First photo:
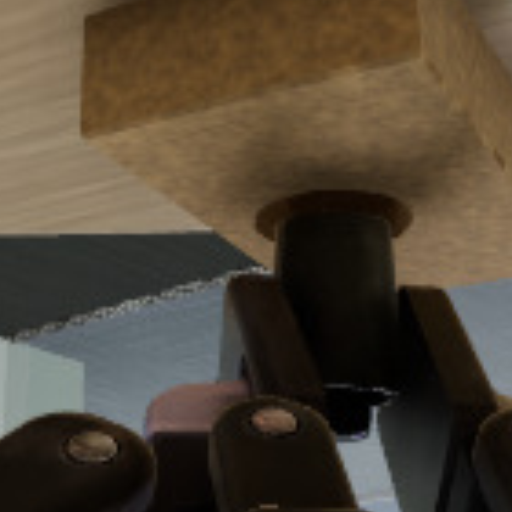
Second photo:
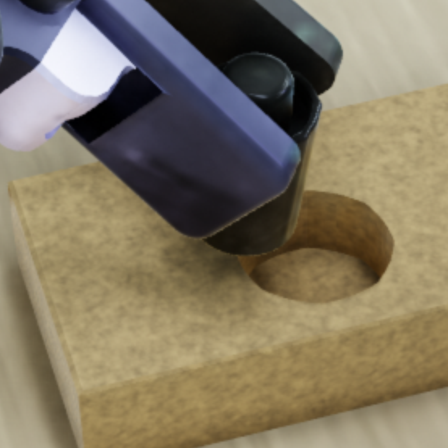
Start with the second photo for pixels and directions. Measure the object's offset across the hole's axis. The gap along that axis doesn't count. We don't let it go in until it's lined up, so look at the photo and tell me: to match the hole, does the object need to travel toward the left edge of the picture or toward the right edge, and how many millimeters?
Toward the right edge, 10.3 mm
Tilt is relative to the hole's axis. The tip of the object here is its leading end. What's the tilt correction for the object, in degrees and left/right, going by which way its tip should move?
5° right
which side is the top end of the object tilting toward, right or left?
right
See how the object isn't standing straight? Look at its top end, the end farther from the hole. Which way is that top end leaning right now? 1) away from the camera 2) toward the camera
2
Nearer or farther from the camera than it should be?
farther
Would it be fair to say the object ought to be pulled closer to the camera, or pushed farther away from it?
pulled
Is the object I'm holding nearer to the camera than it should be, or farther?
It's farther than it should be.
